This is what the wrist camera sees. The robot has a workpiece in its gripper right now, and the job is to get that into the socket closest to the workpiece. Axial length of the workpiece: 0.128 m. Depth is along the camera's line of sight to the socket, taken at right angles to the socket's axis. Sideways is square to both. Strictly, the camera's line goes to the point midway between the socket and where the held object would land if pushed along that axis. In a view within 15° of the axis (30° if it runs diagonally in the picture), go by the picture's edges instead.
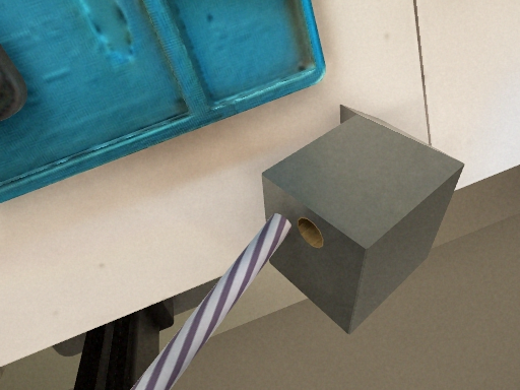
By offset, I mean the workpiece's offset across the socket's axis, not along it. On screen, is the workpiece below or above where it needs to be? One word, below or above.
above
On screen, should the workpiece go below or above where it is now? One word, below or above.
below
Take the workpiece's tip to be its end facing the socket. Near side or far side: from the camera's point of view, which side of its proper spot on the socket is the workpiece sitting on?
Far side
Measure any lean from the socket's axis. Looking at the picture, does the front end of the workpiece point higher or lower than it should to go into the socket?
higher
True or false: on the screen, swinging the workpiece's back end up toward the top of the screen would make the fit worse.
False
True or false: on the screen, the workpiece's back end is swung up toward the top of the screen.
False
